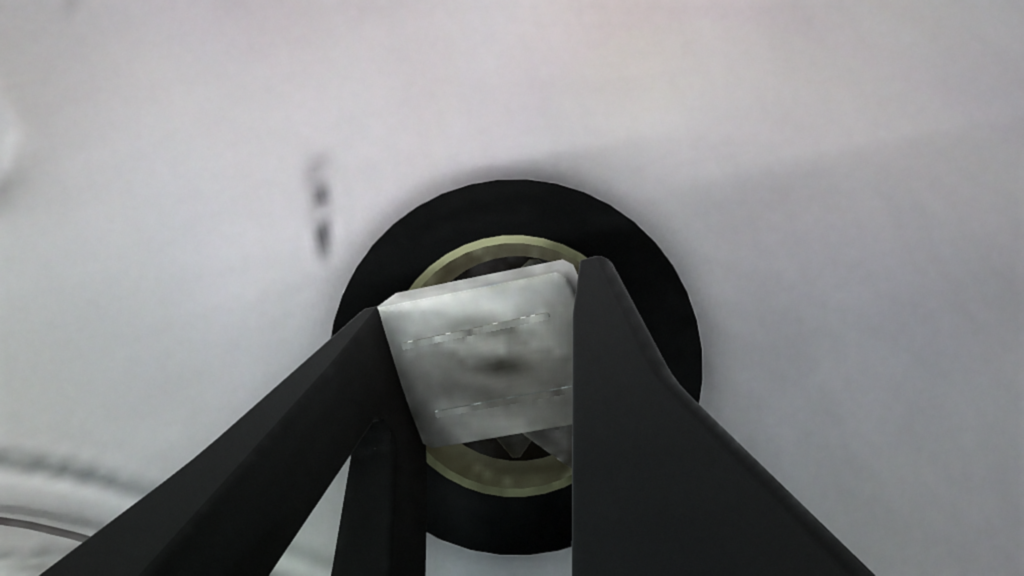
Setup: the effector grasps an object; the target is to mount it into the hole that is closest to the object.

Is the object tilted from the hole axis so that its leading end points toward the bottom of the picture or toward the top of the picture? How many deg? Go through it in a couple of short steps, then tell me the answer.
Leading end at (508, 341)
10 mm back along its center line: (493, 366)
If it were straight, that would be at (504, 343)
The difference has a component of 23.2 px toward the bottom of the picture
At about 8.05 px/mm, that's 23.2 / 8.05 = 2.9 mm
Its rear end leans asin(2.9 / 10) = 17° that way, so its leading end points toward the top of the picture
So: 17° up
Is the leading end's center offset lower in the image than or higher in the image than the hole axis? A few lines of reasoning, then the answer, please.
Leading end at (508, 341), hole at (513, 364)
Gap along the axis ≈ 8.7 mm
Pushed straight in, it lands at (510, 339)
Its miss has a component of 25.1 px toward the top of the picture
Scale that way ≈ 6.61 px/mm
Offset = 25.1 / 6.61 = 3.8 mm
So: Higher
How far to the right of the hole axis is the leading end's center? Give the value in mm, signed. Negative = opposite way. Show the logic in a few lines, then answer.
Leading end at (508, 341), hole at (513, 364)
Gap along the axis ≈ 8.7 mm
Pushed straight in, it lands at (510, 339)
Its miss has a component of 3.0 px left
Scale that way ≈ 6.59 px/mm
Offset = 3.0 / 6.59 = 0.5 mm
So: -0.5
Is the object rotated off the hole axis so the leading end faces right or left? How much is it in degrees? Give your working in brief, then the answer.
Leading end at (508, 341)
10 mm back along its center line: (493, 366)
If it were straight, that would be at (504, 343)
The difference has a component of 11.2 px left
At about 8.01 px/mm, that's 11.2 / 8.01 = 1.4 mm
Its rear end leans asin(1.4 / 10) = 8° that way, so its leading end points right
So: 8° right
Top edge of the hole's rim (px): (513, 242)
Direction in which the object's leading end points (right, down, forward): [0.17, -0.24, 0.95]
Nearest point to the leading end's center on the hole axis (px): (511, 368)
